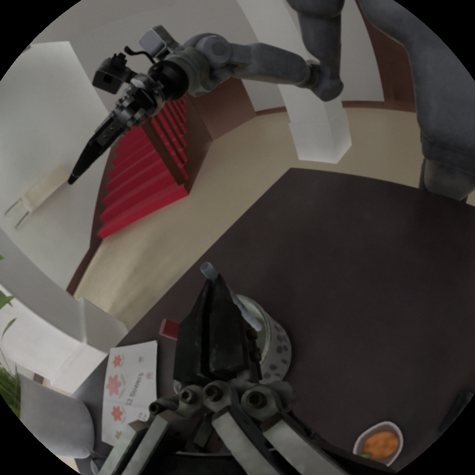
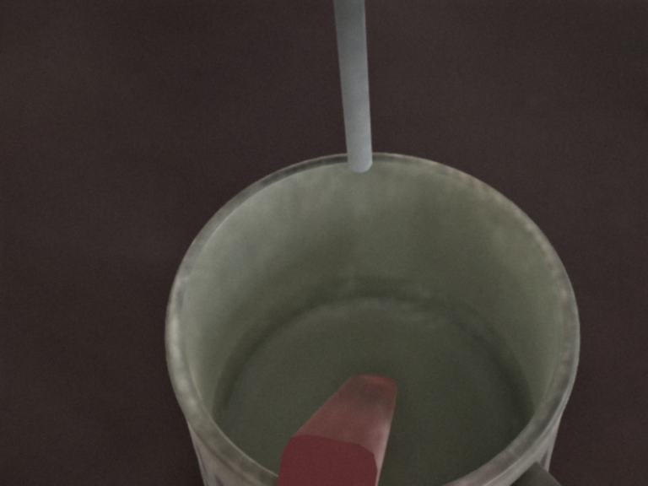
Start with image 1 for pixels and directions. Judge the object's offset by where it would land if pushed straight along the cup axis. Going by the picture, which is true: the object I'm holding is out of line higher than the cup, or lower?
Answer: higher
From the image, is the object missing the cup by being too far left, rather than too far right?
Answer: No
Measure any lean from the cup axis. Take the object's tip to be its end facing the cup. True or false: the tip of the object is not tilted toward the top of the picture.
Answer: True
